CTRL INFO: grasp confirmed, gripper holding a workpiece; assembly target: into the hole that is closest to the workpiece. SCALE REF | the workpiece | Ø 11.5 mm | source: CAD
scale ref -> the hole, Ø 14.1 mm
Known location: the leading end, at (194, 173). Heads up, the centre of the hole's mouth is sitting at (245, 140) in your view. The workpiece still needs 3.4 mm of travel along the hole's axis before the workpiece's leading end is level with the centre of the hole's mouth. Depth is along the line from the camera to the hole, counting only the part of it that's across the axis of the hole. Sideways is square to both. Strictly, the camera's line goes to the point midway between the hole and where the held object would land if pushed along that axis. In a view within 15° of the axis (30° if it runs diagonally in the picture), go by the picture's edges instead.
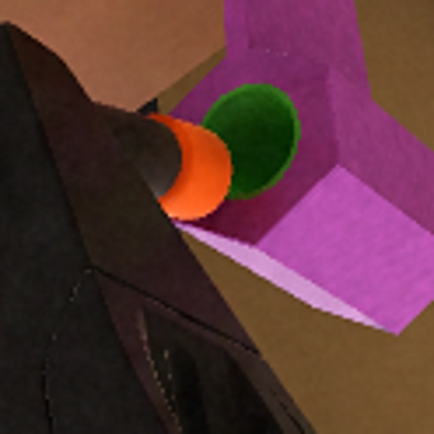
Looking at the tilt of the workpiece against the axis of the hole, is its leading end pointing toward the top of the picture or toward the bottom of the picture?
up
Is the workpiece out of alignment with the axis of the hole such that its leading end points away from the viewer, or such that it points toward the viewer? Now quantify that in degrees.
12° away
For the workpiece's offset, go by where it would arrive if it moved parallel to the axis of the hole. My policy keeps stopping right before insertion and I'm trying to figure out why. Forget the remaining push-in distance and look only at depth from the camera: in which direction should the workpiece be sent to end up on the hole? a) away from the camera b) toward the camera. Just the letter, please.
b
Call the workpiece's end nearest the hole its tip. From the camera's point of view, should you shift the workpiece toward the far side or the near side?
The near side
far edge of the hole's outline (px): (209, 116)
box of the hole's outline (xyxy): [198, 88, 294, 194]
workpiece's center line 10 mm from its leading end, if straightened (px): (150, 145)
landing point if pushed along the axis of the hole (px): (208, 182)
